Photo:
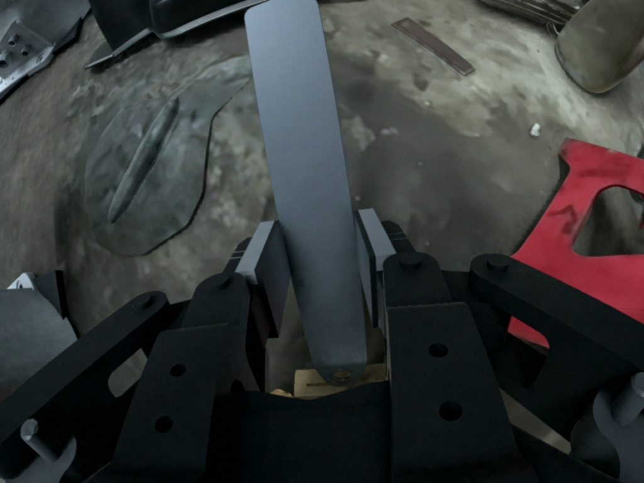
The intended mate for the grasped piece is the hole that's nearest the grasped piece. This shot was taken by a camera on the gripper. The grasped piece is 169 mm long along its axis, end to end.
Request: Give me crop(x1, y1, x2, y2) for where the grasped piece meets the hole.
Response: crop(280, 290, 420, 430)
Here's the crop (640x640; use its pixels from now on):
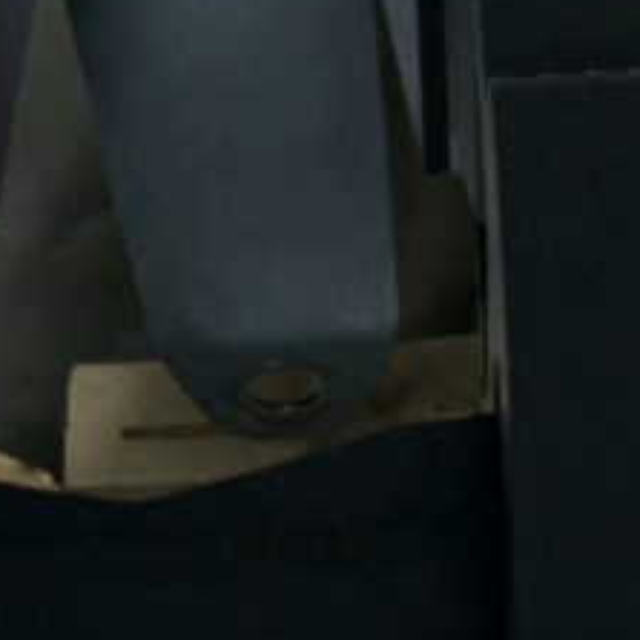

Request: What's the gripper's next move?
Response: Swing the grasped piece's tail end 3° right, pivoting on its leading end. Shift the grasped piece 9 mm left and 3 mm to the far side. Then push it straight in.
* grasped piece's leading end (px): [294, 437]
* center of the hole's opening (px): [216, 429]
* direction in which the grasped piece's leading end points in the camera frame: [0.14, 0.87, 0.48]
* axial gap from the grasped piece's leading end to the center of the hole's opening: 1 mm
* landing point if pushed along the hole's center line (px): [294, 440]
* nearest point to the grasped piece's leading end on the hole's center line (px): [215, 426]
